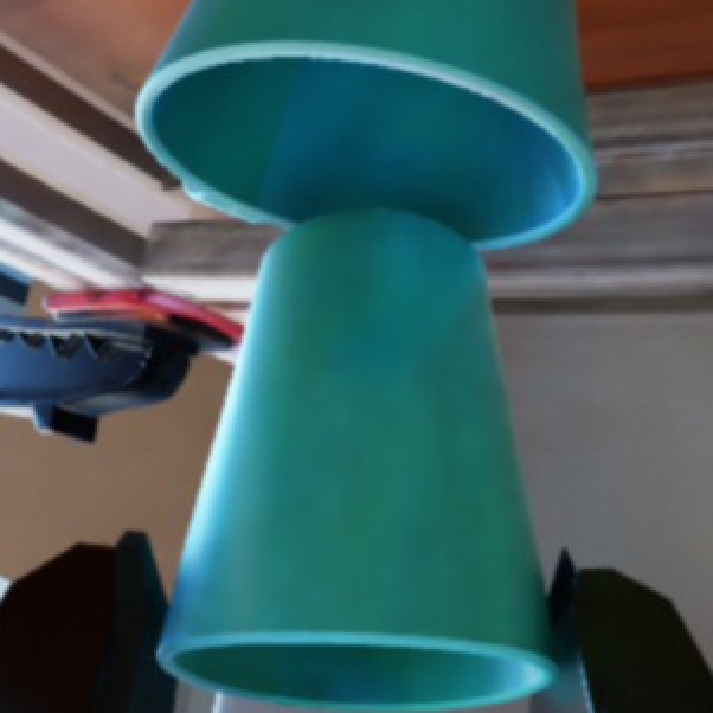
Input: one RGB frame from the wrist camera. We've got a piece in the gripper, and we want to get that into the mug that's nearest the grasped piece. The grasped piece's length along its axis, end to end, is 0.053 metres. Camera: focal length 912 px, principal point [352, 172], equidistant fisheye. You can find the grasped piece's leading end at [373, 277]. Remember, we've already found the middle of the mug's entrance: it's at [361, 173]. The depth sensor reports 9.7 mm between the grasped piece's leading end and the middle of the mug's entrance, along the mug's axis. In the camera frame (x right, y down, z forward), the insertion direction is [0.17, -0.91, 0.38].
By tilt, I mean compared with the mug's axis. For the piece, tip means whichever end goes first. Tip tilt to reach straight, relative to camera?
20° toward the camera.
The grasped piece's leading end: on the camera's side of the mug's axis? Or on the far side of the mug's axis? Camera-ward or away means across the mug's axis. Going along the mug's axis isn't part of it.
far side
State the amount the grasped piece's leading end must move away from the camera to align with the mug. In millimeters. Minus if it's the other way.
-11.2
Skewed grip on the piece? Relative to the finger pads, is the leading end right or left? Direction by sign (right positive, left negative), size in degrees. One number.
1
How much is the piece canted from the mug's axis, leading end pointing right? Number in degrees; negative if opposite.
-6
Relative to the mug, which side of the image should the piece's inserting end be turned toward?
Right
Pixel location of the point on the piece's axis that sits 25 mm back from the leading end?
[366, 448]
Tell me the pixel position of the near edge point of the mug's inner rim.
[375, 66]
